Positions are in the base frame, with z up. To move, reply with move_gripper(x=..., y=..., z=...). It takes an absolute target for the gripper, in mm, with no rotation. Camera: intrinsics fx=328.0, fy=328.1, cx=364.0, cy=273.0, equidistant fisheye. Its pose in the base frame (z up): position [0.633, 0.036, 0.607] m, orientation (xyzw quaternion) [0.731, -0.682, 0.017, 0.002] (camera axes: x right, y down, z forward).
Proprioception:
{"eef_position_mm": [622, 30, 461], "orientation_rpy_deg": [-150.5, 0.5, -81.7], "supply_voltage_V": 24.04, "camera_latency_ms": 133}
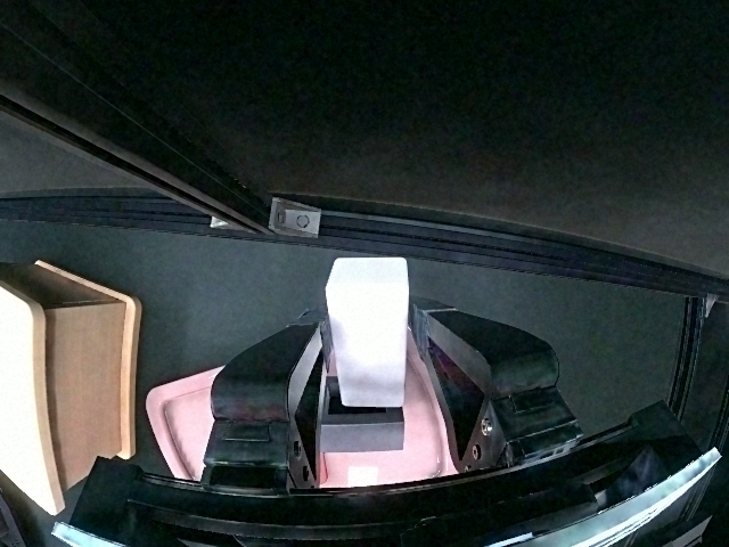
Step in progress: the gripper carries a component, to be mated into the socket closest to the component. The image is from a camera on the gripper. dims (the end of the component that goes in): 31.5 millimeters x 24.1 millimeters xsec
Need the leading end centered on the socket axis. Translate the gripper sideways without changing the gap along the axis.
move_gripper(x=621, y=40, z=461)
